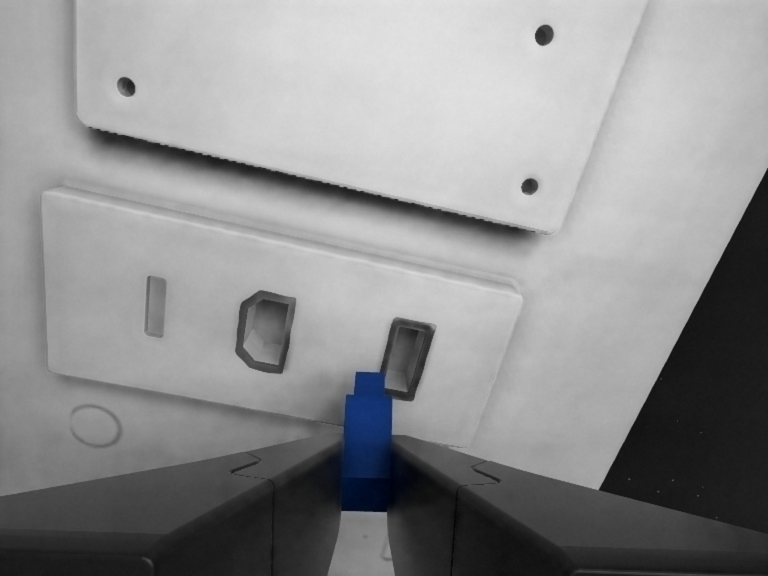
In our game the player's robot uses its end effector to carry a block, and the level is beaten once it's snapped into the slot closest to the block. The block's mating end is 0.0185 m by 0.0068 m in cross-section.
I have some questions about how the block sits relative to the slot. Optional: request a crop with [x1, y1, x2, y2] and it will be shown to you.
[230, 266, 540, 576]
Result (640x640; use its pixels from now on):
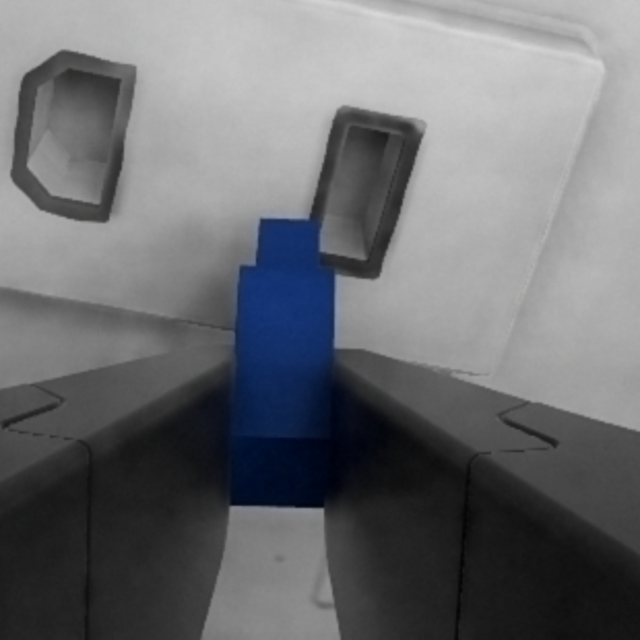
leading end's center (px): (286, 281)
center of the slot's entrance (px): (359, 196)
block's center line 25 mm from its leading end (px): (279, 462)
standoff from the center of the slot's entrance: 10.9 mm
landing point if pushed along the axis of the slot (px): (288, 230)
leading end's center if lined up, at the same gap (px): (364, 244)
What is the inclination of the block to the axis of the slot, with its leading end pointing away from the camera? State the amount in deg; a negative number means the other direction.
-7
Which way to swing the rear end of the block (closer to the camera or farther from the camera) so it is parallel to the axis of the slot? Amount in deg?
closer, 7 degrees
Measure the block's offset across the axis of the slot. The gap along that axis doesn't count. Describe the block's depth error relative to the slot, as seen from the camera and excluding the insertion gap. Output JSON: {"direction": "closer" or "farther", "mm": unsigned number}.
{"direction": "farther", "mm": 4.8}
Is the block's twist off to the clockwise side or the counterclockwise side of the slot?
counterclockwise
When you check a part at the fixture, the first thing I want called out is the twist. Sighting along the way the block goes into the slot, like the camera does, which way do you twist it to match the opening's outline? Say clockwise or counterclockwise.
clockwise
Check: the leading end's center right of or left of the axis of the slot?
left
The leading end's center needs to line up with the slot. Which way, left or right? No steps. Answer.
right
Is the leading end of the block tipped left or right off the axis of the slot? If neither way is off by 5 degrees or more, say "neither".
neither
